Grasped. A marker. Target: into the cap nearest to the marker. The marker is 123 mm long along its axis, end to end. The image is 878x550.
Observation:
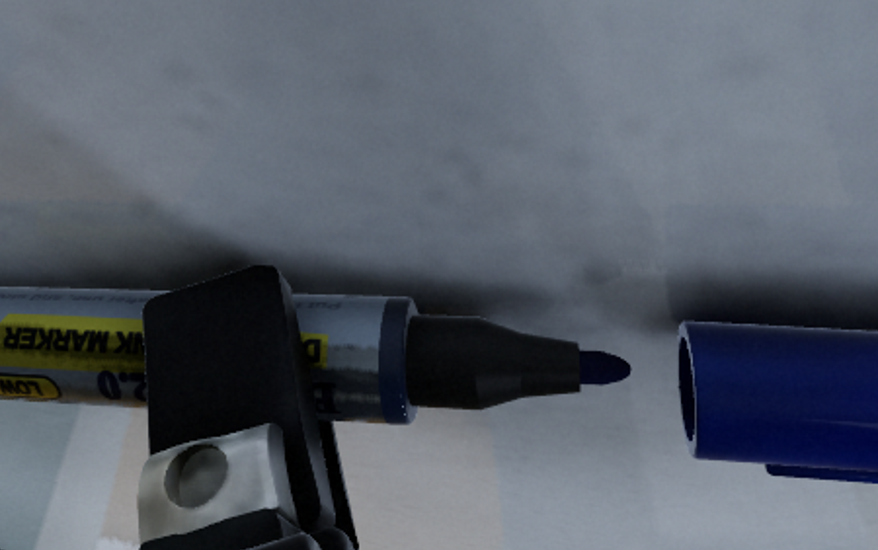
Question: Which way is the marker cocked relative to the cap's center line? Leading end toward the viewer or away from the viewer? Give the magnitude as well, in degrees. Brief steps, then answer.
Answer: If it were straight, the marker would be seen about 86° from end-on
It's seen about 86° from end-on
Its back end leans 86 - 86 = 0°
So: 0 degrees
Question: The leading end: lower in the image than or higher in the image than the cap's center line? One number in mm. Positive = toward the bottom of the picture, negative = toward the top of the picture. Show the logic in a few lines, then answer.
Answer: Leading end at (631, 369), cap at (686, 388)
Gap along the axis ≈ 7.0 mm
Pushed straight in, it lands at (685, 372)
Its miss has a component of 15.8 px toward the top of the picture
Scale that way ≈ 7.72 px/mm
Offset = 15.8 / 7.72 = 2.0 mm
So: -2.0
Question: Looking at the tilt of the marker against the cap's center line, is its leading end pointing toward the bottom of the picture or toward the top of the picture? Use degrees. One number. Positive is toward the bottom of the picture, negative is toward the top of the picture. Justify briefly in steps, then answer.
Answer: Leading end at (631, 369)
50 mm back along its center line: (290, 354)
If it were straight, that would be at (289, 350)
The difference has a component of 4.3 px toward the bottom of the picture
At about 6.79 px/mm, that's 4.3 / 6.79 = 0.6 mm
Its back end leans asin(0.6 / 50) = 1° that way, so its leading end points toward the top of the picture
So: -1
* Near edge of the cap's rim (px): (693, 389)
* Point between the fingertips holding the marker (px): (235, 316)
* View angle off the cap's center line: 83 degrees
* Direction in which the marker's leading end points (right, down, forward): [0.97, -0.04, -0.25]
